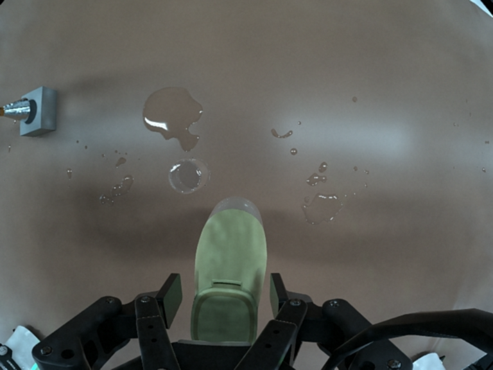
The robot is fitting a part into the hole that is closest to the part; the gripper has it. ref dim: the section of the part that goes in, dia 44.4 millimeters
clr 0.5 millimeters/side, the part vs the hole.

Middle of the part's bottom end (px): (24, 109)
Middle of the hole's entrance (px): (29, 111)
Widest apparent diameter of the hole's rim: 25 px
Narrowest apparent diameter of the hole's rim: 13 px
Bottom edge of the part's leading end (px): (23, 121)
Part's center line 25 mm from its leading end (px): (13, 110)
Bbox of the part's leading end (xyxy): [19, 97, 30, 121]
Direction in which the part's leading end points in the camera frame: [0.12, -0.26, 0.96]
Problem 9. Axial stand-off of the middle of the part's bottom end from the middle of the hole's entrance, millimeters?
Hard to tell at this size: about 0 to 20 mm. A closer look would help.
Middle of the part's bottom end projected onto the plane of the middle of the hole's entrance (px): (26, 110)
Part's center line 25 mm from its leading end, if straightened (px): (14, 107)
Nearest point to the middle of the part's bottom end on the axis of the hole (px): (27, 111)
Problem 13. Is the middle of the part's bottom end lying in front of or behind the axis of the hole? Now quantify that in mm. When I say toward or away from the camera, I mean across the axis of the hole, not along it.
Can't tell exactly from this view: probably between 10.0 mm behind and 25.0 mm behind. A closer look or another angle would help.
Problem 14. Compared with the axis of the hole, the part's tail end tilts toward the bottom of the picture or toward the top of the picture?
Down
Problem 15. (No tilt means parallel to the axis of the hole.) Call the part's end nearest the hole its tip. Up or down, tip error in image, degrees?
Up 11°
